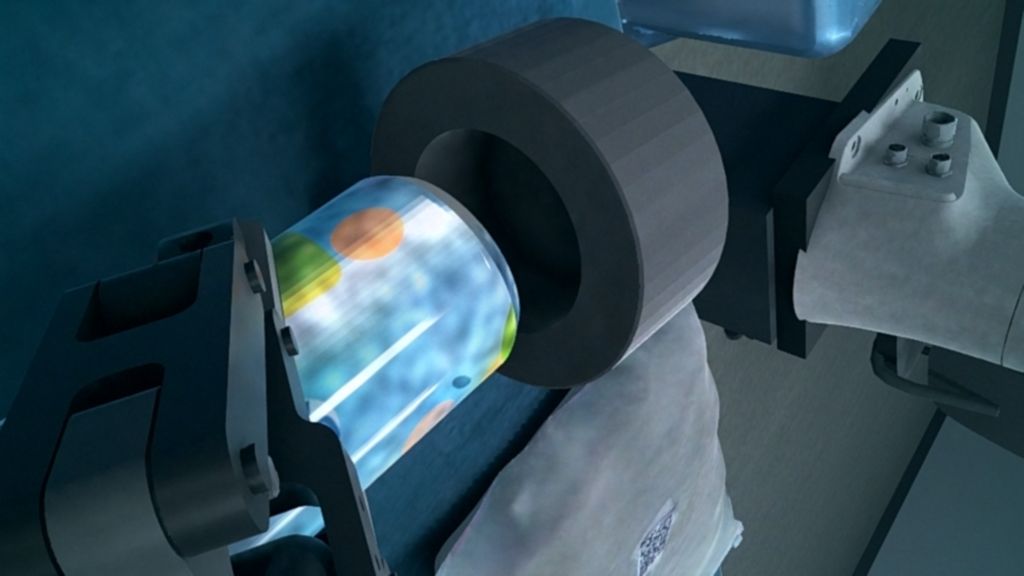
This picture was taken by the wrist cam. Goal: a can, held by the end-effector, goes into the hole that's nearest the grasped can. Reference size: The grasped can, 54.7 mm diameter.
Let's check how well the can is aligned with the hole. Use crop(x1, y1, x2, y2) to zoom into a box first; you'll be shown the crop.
crop(260, 0, 790, 530)
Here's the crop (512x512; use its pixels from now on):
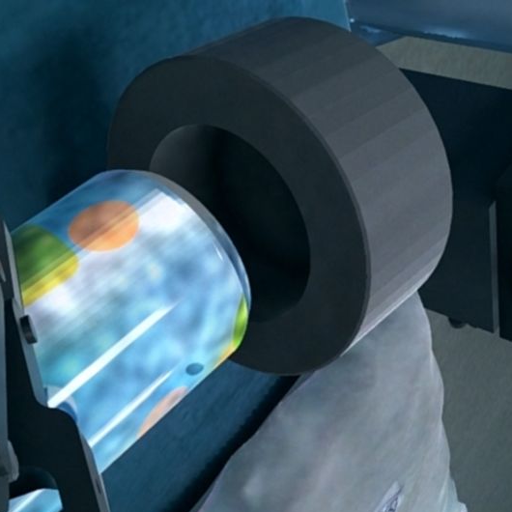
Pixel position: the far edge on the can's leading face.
(141, 274)
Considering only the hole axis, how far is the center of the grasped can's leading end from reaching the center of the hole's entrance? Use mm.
23.5 mm
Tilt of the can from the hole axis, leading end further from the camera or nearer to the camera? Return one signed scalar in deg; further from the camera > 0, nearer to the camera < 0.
-7
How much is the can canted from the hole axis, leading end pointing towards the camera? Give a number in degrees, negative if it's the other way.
+7
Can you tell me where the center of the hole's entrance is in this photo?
(223, 227)
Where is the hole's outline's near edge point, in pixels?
(288, 187)
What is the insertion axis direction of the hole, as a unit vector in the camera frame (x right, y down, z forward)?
[0.64, -0.43, 0.63]
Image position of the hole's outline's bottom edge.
(278, 318)
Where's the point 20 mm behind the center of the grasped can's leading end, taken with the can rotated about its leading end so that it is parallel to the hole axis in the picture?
(121, 288)
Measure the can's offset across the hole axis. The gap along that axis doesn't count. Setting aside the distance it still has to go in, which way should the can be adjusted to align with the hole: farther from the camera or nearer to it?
Farther
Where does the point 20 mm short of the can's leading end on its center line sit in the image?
(121, 298)
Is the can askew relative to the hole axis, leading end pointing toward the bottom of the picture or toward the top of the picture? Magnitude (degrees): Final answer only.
Up, 6°
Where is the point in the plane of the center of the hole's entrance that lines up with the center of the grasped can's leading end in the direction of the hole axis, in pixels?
(239, 216)
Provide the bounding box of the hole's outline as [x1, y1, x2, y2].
[147, 124, 309, 322]
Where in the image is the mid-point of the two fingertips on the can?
(5, 350)
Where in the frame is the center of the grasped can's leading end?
(179, 253)
